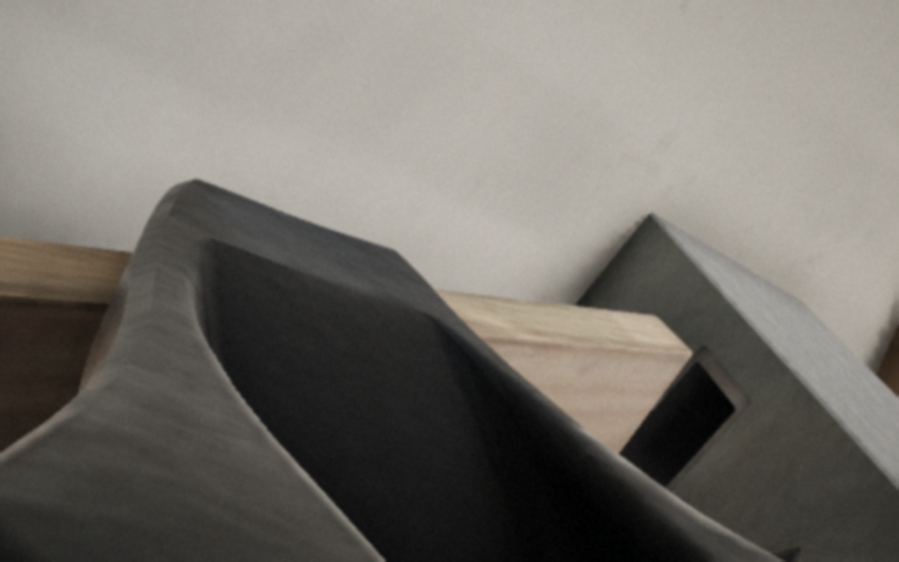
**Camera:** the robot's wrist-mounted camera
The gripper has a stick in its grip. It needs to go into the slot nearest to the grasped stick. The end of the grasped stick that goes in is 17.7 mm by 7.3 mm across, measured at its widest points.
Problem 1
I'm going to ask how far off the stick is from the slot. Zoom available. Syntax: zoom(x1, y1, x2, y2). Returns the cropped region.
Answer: zoom(459, 122, 899, 562)
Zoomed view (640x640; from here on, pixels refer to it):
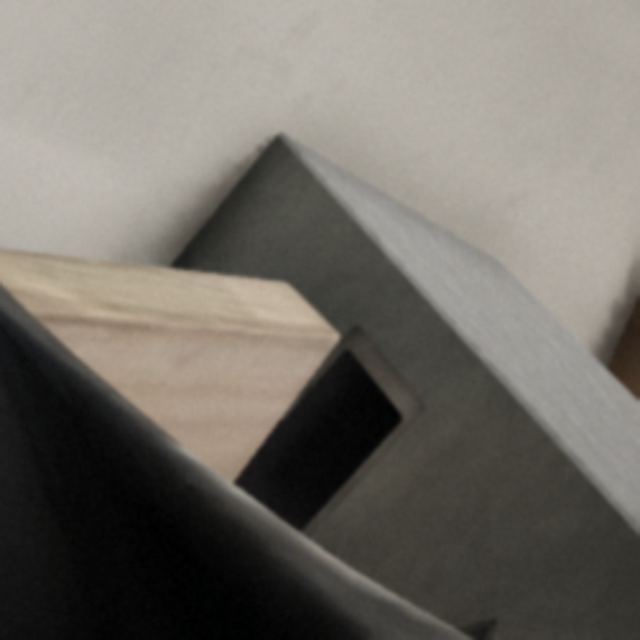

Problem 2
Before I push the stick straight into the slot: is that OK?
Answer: Not yet. Swing the stick's rear end 13° toward the top of the picture and 11° to the far side, pivoting on its leading end. Shift the stick 4 mm toward the bottom of the picture and 4 mm to the far side. Then guide it straight in.
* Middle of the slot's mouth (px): (301, 464)
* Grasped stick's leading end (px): (256, 389)
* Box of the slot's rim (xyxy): [207, 346, 404, 583]
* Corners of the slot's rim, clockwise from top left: (347, 346), (404, 418), (254, 583), (207, 506)
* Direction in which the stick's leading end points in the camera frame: [0.72, 0.09, 0.69]
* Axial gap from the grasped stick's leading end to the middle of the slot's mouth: 12 mm
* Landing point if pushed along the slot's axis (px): (349, 430)
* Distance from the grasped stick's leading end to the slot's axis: 6 mm
